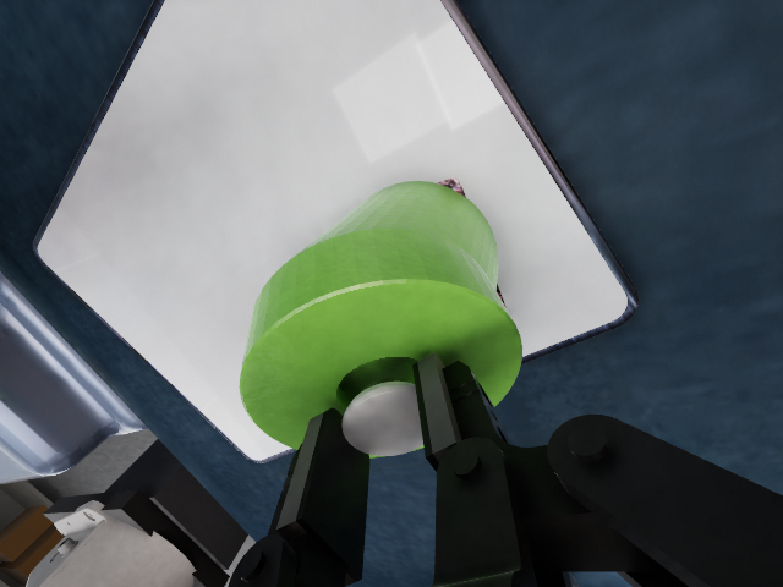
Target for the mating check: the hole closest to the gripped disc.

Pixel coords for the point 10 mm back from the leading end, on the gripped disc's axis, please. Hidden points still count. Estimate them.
[393, 427]

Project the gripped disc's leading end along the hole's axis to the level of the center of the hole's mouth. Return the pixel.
[387, 390]

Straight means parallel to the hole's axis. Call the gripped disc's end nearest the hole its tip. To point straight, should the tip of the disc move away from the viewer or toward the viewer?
toward

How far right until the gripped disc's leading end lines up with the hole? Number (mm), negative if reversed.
0.2

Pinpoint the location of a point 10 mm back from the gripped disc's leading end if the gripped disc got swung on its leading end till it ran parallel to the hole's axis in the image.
[394, 431]

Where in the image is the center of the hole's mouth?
[387, 390]

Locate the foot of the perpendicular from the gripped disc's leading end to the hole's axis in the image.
[389, 400]

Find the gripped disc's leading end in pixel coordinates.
[389, 400]

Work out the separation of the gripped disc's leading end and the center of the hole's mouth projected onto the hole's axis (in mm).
3.7

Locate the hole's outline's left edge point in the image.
[337, 400]

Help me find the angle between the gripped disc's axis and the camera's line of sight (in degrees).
48

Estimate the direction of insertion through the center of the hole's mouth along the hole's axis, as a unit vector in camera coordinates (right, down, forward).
[-0.16, -0.64, 0.75]
